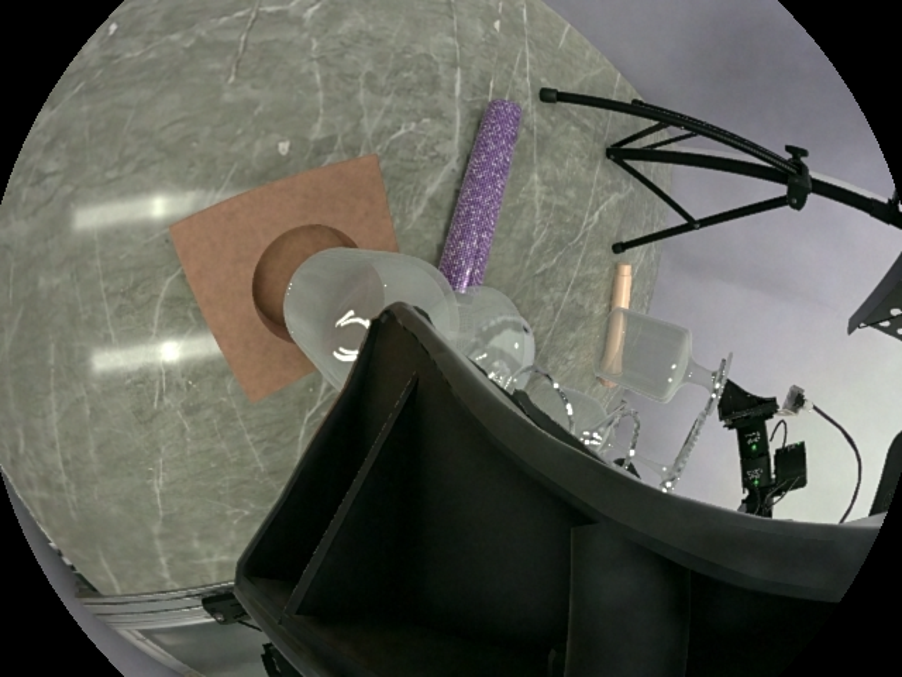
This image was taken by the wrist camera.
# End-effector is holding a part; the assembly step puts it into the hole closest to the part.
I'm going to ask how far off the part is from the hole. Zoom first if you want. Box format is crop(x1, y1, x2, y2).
crop(190, 120, 480, 410)
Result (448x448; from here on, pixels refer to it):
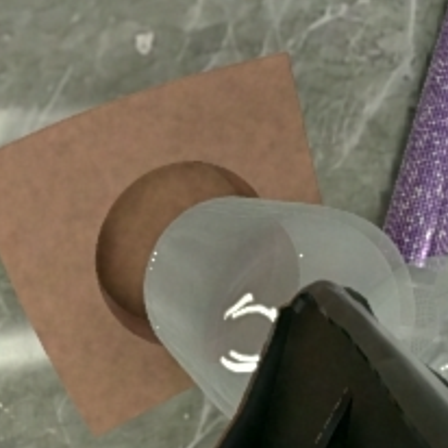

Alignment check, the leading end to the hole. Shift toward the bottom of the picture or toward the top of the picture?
Up

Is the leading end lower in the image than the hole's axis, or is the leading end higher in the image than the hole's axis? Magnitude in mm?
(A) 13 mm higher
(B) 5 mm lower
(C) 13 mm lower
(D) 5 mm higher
C

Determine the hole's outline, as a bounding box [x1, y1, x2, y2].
[95, 161, 275, 347]

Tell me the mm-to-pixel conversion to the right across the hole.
2.6

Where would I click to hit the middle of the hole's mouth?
(188, 257)

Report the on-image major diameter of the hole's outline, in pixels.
190 px

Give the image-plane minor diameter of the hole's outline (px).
175 px

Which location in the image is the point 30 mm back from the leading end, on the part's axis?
(260, 301)

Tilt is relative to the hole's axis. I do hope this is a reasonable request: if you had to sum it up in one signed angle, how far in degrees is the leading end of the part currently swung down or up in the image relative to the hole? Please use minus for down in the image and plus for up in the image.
-3°

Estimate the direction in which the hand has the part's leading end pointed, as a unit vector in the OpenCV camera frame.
[-0.65, -0.27, 0.71]

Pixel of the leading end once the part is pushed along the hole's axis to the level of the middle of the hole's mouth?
(225, 282)

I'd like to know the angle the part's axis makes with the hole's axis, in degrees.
5 degrees
